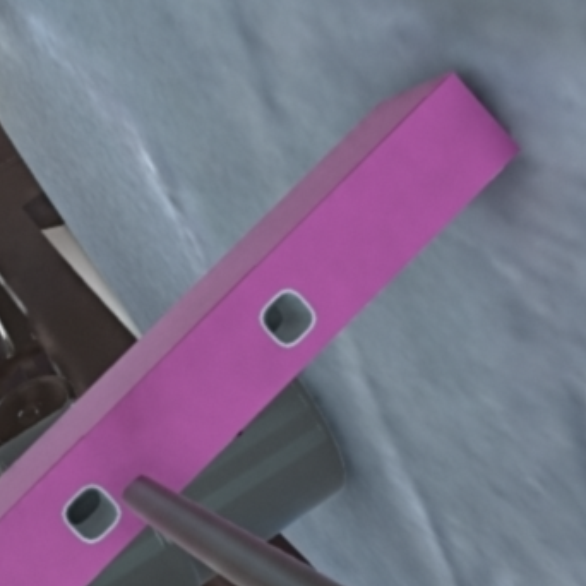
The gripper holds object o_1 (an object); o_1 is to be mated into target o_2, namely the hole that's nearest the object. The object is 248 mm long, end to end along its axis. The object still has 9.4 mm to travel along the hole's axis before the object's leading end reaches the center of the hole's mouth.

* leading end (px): (140, 495)
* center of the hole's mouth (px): (91, 513)
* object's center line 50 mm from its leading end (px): (232, 552)
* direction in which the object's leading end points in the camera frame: [-0.17, -0.04, 0.98]
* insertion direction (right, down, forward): [-0.15, -0.04, 0.99]
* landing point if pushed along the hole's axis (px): (129, 487)

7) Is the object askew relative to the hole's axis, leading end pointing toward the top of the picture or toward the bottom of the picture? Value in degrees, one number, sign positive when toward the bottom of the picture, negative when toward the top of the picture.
0

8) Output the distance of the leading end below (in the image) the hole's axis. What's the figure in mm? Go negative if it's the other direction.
-4.1

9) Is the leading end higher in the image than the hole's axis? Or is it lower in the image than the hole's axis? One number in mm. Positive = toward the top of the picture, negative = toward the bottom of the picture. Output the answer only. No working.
4.1

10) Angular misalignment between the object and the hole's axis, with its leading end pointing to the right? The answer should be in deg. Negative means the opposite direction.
-1
